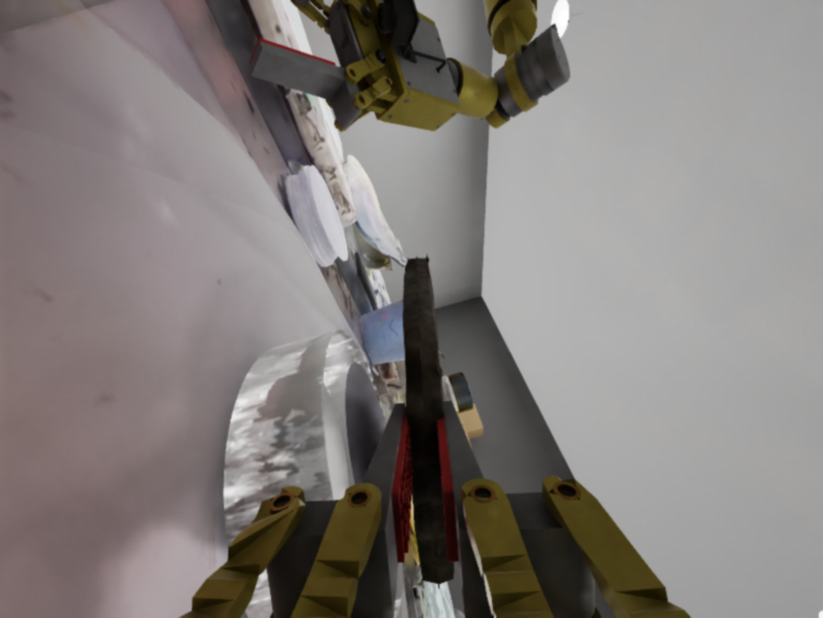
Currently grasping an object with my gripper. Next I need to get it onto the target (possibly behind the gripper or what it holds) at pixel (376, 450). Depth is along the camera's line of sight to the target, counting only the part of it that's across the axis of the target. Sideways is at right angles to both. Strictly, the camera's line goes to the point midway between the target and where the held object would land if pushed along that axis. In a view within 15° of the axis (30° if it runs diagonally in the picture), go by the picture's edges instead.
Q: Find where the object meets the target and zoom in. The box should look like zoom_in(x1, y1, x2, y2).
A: zoom_in(110, 160, 560, 610)
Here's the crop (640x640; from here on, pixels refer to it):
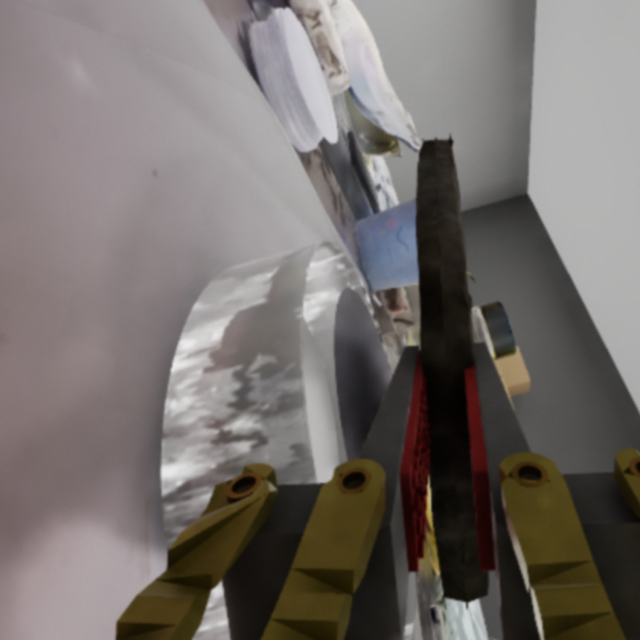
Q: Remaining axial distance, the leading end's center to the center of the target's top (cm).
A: 3.75 cm
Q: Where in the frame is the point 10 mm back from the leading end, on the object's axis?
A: [452, 344]
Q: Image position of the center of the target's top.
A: [378, 412]
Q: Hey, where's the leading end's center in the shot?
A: [433, 345]
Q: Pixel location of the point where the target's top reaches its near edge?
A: [343, 433]
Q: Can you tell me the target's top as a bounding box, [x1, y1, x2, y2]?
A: [335, 287, 413, 581]
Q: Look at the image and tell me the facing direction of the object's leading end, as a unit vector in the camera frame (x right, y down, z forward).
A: [-1.00, 0.07, 0.05]
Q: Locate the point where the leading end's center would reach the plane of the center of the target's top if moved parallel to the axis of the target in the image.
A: [364, 364]
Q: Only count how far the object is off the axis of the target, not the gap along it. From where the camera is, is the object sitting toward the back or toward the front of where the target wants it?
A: front
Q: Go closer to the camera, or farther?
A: Farther.
